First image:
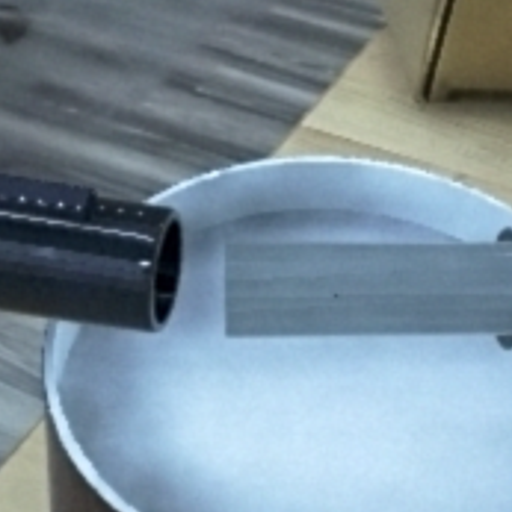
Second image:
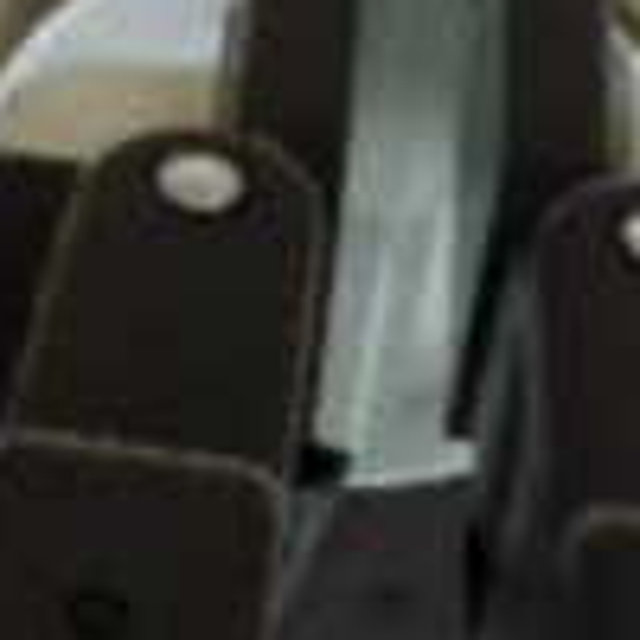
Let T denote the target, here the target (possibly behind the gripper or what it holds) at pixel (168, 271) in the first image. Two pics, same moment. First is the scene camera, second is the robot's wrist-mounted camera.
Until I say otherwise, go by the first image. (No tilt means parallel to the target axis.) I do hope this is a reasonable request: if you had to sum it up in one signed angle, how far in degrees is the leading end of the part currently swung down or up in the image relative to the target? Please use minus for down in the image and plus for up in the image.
-9°
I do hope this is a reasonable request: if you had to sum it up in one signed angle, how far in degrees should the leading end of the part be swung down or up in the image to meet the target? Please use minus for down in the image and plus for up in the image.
+9°
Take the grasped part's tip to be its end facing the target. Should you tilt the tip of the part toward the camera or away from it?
away
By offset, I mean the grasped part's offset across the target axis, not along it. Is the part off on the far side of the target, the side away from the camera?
No
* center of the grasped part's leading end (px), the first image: (225, 290)
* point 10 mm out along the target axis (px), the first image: (270, 286)
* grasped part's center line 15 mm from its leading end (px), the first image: (386, 289)
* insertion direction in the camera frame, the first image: [-0.99, -0.15, 0.01]
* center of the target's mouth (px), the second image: (287, 436)
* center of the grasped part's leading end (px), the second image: (345, 411)
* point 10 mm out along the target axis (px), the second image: (323, 357)
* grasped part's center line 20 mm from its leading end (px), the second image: (377, 231)
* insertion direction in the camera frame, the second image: [-0.30, 0.72, 0.62]
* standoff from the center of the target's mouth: 6.3 mm
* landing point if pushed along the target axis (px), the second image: (322, 460)
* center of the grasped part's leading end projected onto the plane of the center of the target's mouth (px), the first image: (157, 280)
